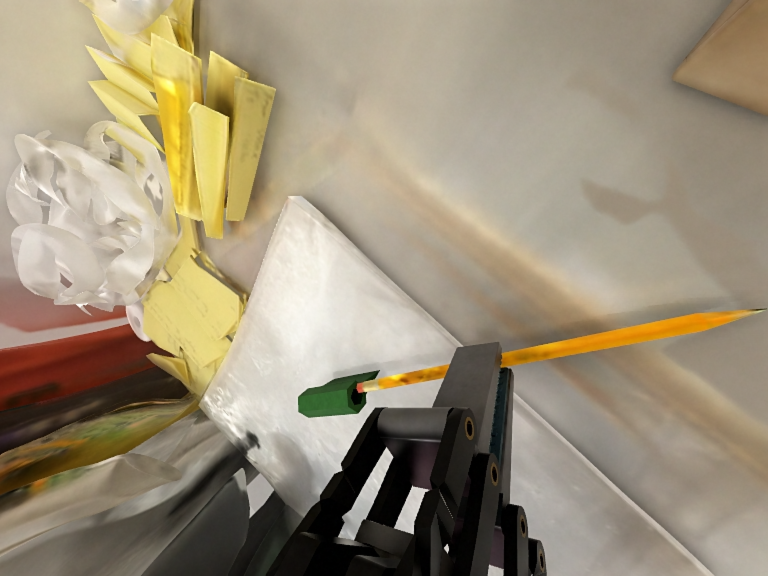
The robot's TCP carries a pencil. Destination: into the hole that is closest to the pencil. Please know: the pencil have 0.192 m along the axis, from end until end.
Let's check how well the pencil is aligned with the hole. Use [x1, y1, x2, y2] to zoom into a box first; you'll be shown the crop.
[320, 330, 420, 430]
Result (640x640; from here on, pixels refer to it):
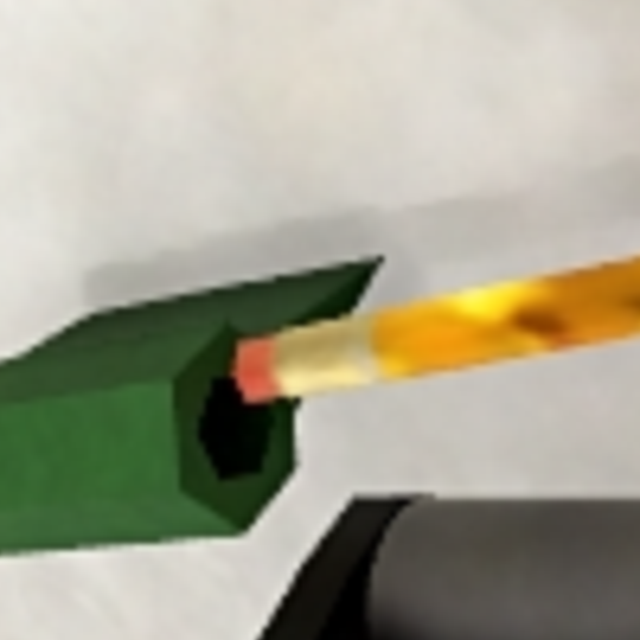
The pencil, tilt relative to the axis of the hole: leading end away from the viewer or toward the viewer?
Toward
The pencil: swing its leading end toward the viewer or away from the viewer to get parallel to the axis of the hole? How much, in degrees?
5.7° away
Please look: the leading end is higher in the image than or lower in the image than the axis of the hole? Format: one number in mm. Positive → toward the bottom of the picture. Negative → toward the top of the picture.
-5.2
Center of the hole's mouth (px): (236, 425)
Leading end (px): (245, 372)
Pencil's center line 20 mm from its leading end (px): (400, 342)
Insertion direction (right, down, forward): [-0.78, 0.31, 0.54]
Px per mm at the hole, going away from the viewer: 6.5
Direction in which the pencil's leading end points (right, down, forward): [-0.83, 0.32, 0.45]
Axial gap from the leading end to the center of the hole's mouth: 2.1 mm
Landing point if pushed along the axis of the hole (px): (231, 374)
